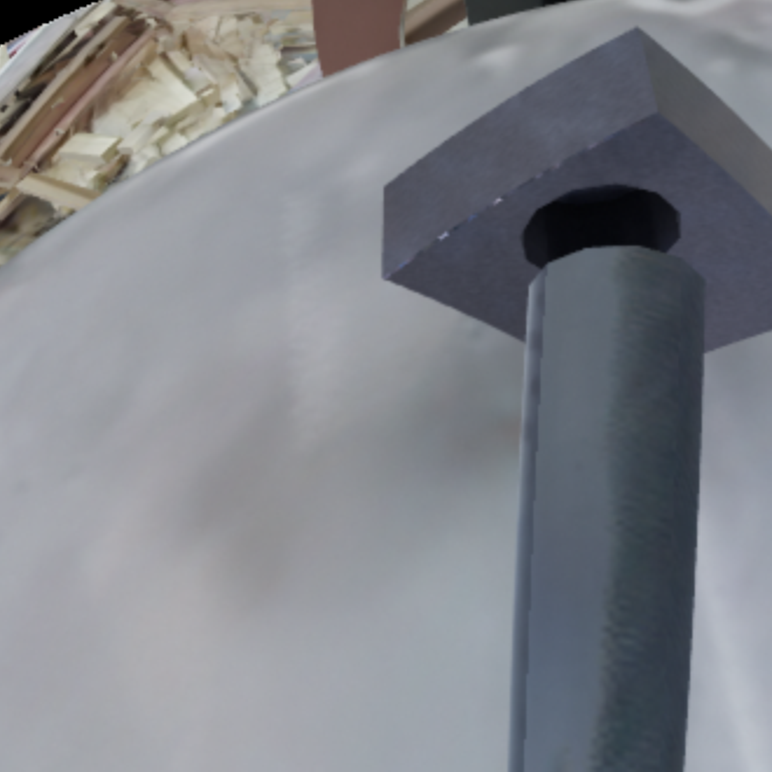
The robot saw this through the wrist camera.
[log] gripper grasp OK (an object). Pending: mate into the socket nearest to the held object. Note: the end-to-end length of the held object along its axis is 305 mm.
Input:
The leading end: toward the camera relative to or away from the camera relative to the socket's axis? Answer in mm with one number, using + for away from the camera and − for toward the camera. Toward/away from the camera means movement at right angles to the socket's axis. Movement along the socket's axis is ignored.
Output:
-19.1
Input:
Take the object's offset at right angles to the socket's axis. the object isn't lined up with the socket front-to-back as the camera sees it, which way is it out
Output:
forward, toward the camera
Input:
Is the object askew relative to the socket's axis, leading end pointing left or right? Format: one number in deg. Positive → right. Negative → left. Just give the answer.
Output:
6
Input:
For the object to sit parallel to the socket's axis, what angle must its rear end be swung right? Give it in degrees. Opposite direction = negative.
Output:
6
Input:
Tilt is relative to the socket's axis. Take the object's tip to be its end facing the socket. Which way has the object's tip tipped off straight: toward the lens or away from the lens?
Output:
Toward the lens, by 6°.
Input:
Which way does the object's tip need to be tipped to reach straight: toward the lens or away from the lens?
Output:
Away from the lens, by 6°.
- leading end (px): [617, 289]
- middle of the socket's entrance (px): [600, 234]
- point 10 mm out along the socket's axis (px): [603, 260]
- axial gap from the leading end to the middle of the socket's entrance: 37.3 mm
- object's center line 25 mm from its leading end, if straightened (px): [627, 374]
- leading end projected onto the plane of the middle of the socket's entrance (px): [602, 185]
